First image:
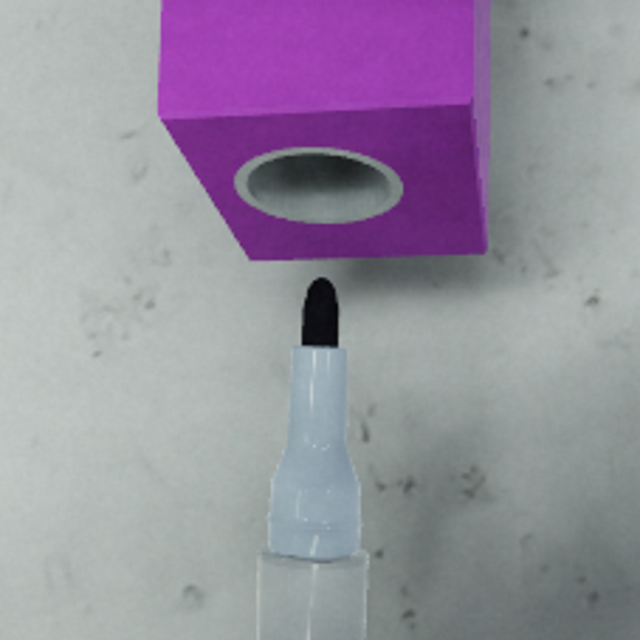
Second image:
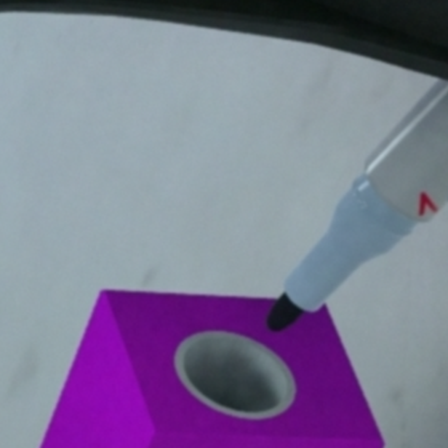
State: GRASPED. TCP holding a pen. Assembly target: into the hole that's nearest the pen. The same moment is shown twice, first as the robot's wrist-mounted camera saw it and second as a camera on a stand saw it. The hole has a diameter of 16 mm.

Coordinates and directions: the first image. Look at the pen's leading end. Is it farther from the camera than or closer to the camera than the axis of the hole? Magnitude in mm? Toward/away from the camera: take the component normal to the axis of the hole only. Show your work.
The first image: leading end at (322, 277), hole at (319, 188)
The second image: leading end at (269, 328), hole at (235, 374)
Let g be the gap along the axis, d the offset away from the first image's camera, and s the offset to the right in the first image
s ≈ 0.6 mm
In the first image it looks 9.4 mm out along the axis: 0.91 g + 0.42 d = 9.4
In the second image it looks 2.0 mm across the axis (right is positive): 0.94 d - 0.34 s = 2.0
Solving: g = 9.2 mm, d = 2.3 mm
Answer: Farther, 2.3 mm

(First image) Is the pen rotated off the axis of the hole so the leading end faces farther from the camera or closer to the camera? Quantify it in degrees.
Closer, 18 degrees

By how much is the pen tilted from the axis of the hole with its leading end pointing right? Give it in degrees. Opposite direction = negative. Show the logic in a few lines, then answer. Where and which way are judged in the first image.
Leading end at (322, 277)
30 mm back along its center line: (313, 541)
If it were straight, that would be at (314, 543)
The difference has a component of 0.8 px left
At about 8.75 px/mm, that's 0.8 / 8.75 = 0.1 mm
Its back end leans asin(0.1 / 30) = 0° that way
Answer: 0

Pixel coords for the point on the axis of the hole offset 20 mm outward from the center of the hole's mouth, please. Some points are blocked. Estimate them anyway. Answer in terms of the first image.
(314, 365)

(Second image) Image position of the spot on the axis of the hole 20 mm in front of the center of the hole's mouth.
(277, 273)

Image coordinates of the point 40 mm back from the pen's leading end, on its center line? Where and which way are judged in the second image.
(438, 147)

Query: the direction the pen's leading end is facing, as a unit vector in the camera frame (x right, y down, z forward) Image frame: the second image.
[-0.60, 0.65, 0.47]

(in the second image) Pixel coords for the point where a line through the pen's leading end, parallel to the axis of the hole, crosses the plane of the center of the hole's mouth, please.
(250, 374)

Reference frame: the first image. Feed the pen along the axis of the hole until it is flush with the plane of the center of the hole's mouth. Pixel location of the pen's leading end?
(324, 197)

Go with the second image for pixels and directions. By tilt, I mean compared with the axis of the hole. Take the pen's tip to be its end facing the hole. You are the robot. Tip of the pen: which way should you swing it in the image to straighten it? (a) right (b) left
a
